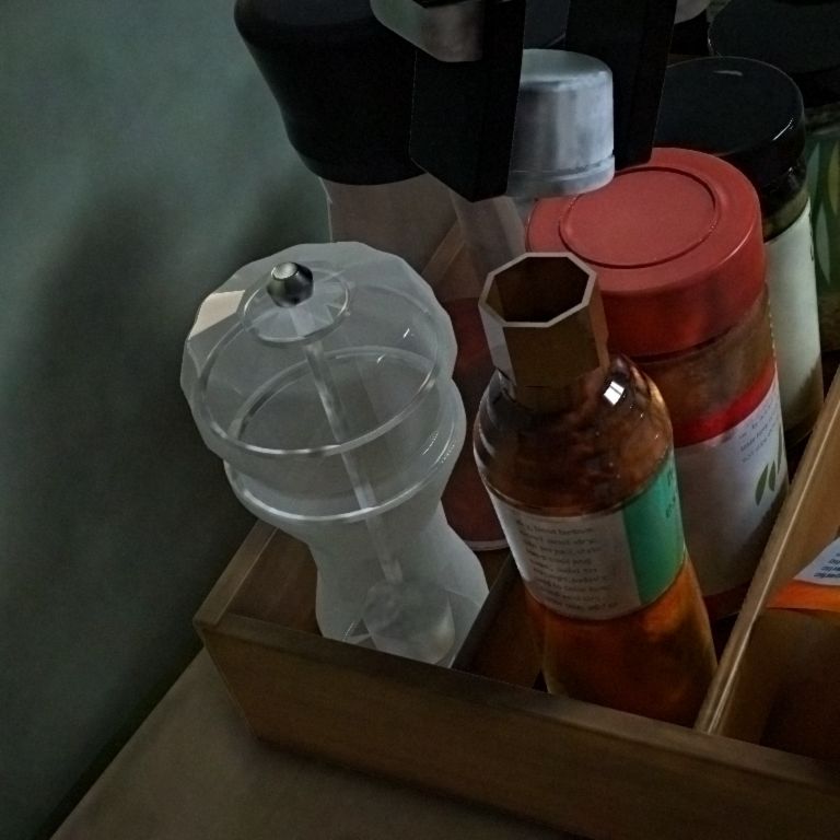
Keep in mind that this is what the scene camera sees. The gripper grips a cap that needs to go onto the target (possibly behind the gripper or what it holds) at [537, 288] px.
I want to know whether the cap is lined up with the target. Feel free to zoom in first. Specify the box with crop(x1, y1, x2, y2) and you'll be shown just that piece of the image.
crop(320, 0, 750, 430)
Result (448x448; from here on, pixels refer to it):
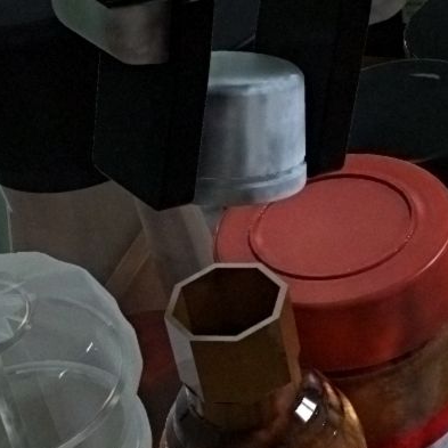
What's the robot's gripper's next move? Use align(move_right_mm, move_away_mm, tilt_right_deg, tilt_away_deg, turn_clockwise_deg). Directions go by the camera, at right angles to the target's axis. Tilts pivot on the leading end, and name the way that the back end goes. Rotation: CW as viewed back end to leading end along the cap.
align(-4.0, 3.6, -13, -17, 0)
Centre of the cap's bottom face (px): (222, 180)
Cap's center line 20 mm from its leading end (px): (224, 68)
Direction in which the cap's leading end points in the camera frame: [0.01, 0.90, 0.44]
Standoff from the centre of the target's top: 30 mm
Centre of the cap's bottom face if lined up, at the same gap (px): (197, 174)
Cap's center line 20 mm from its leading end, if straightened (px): (201, 85)
